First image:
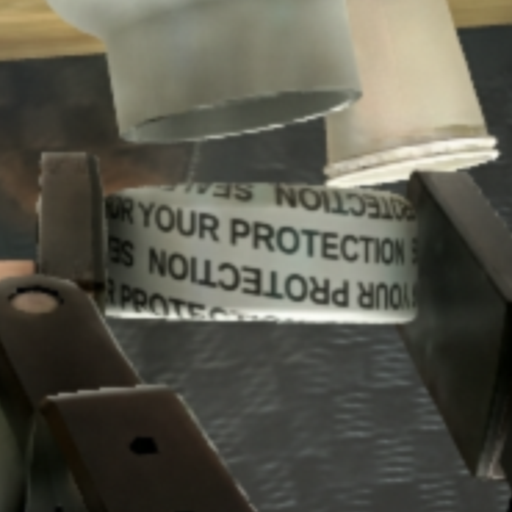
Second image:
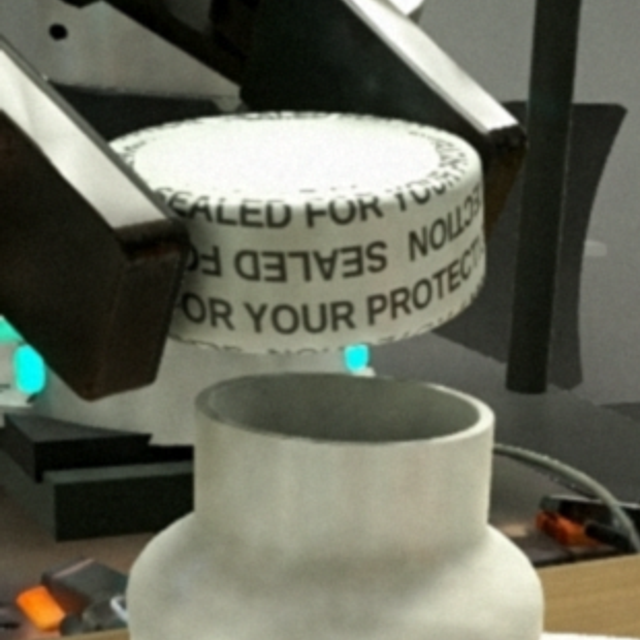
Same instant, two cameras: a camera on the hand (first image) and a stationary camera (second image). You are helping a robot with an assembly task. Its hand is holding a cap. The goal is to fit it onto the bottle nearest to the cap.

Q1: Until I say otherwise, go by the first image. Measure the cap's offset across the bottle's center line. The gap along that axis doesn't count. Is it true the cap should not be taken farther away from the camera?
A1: No
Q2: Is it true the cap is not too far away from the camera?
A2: Yes
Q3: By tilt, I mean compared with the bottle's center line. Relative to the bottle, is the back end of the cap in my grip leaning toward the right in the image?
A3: No
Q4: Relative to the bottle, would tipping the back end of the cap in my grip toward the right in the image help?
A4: Yes
